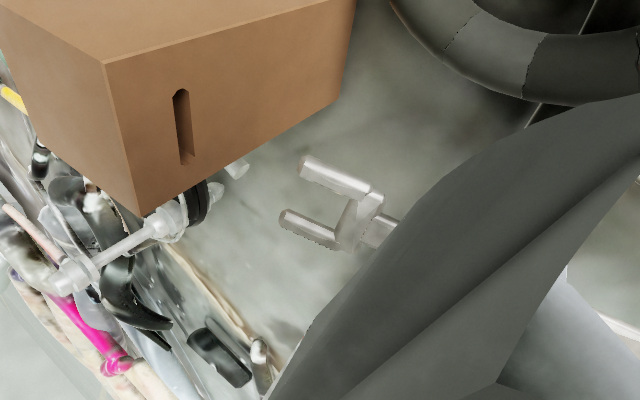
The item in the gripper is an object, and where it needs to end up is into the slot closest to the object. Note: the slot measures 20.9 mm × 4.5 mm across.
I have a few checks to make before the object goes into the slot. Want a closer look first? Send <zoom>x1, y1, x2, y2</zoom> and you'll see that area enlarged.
<zoom>140, 20, 430, 310</zoom>
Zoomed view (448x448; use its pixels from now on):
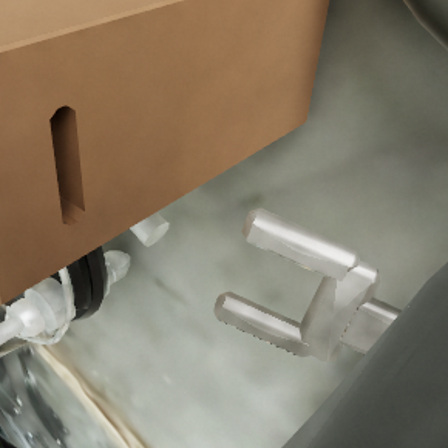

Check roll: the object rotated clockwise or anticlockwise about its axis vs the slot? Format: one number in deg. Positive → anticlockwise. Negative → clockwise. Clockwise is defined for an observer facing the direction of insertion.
-8.3

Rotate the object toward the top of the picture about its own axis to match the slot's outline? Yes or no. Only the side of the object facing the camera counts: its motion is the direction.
no

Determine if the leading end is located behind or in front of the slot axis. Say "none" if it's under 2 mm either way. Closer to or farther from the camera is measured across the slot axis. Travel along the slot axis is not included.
behind

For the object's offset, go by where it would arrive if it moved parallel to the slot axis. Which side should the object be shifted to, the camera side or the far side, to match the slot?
The camera side, 2.8 mm.

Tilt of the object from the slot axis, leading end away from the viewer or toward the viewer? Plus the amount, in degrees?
18.9° toward

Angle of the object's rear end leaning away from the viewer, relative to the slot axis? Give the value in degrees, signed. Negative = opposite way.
18.9
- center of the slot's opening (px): (68, 169)
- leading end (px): (230, 264)
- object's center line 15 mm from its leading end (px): (327, 308)
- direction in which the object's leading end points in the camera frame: [-0.91, -0.41, 0.02]

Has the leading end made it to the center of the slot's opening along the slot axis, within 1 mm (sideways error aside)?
no
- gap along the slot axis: 30.2 mm
